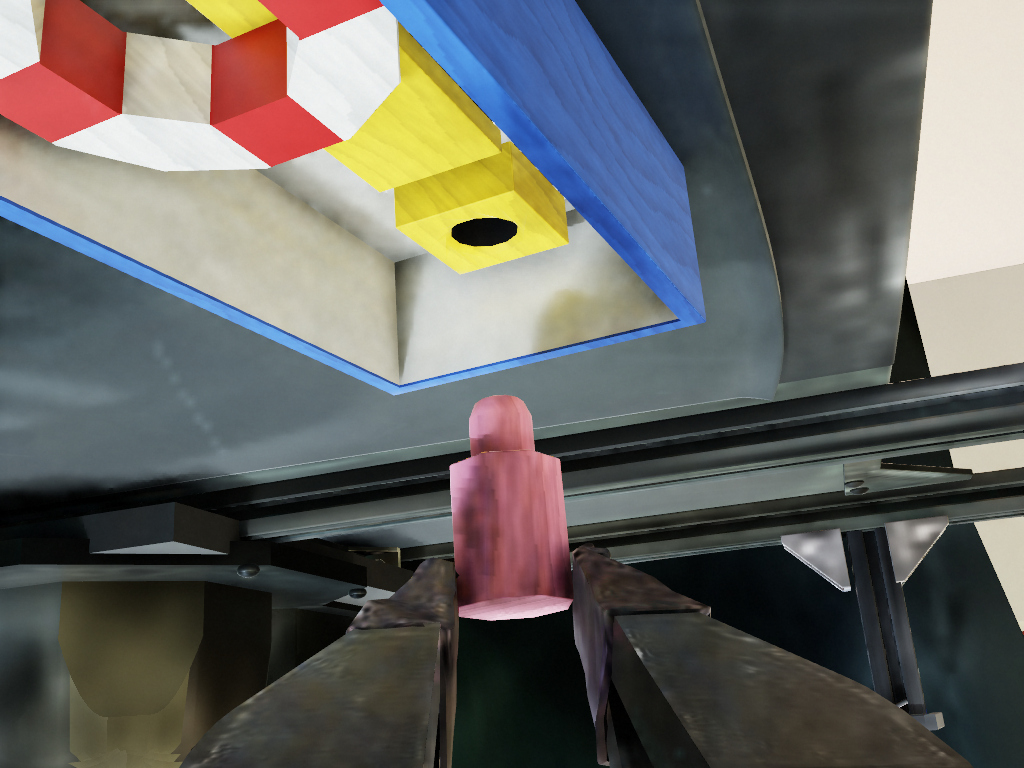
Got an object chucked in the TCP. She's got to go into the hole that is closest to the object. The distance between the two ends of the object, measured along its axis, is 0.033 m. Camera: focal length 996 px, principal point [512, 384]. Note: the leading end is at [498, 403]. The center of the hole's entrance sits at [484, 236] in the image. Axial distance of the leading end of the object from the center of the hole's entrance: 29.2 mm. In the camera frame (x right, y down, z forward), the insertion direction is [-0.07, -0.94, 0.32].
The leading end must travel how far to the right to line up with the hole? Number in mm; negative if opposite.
-0.3

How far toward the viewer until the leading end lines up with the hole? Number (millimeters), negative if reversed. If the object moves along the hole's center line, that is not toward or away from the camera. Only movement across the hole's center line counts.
1.7

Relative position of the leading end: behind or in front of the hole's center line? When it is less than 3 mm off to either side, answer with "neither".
neither

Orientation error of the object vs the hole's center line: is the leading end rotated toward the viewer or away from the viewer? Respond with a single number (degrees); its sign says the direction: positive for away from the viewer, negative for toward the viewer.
5

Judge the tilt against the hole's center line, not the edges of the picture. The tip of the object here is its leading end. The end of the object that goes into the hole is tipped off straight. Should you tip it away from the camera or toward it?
toward

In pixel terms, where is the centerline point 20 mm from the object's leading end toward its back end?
[508, 523]

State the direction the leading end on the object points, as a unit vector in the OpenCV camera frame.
[-0.08, -0.92, 0.39]

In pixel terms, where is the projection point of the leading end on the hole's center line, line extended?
[496, 400]

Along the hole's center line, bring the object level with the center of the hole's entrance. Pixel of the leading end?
[486, 241]
